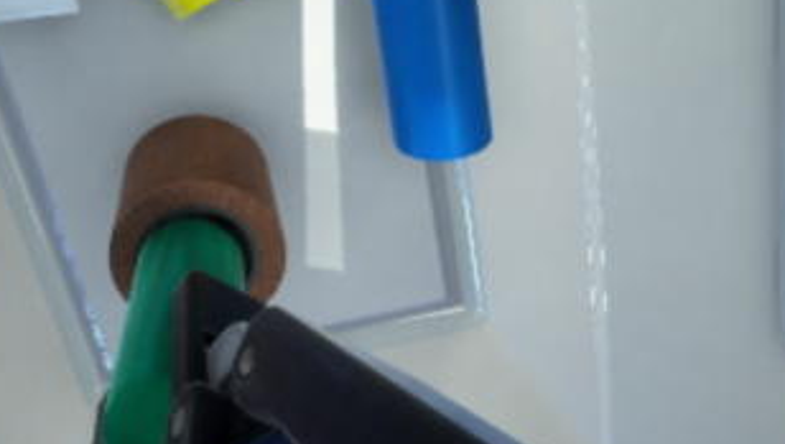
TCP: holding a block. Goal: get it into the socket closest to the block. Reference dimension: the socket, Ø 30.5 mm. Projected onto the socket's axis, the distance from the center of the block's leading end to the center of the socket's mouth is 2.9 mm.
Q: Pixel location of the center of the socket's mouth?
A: (198, 260)
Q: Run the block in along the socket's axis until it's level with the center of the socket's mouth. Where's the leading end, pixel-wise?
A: (190, 259)
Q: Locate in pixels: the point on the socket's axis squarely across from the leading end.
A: (198, 267)
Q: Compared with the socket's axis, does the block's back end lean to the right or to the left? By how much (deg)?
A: Left, 3 degrees
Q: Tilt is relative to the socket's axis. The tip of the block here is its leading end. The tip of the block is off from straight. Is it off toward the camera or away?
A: away
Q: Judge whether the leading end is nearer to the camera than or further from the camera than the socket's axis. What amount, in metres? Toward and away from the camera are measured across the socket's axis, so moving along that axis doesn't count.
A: Nearer, 0.0003 m
